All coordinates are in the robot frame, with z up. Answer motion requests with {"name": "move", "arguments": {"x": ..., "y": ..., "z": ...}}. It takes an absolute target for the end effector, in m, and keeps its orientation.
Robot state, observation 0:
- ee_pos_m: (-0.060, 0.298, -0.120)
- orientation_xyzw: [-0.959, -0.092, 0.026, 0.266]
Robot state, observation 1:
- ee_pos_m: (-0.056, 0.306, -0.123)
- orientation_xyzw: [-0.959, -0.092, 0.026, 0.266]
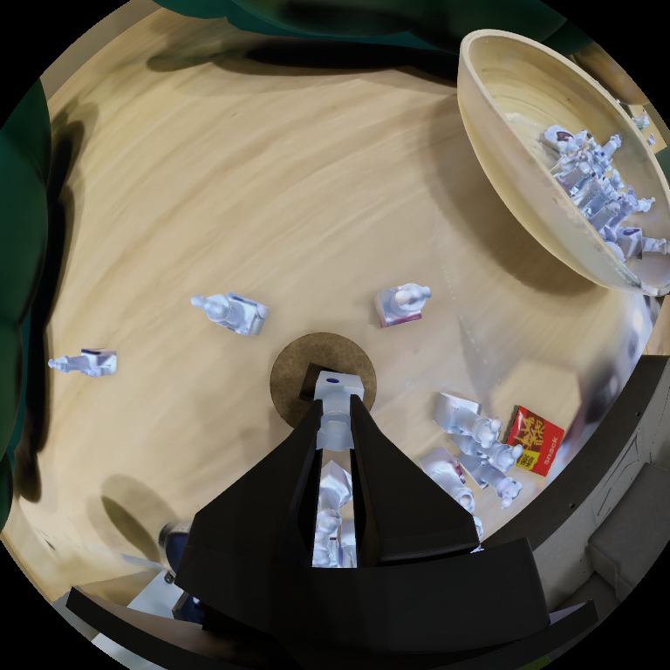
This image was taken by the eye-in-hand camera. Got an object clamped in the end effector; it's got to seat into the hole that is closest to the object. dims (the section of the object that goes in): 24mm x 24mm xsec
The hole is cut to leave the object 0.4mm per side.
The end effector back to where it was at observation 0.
{"name": "move", "arguments": {"x": -0.060, "y": 0.298, "z": -0.120}}
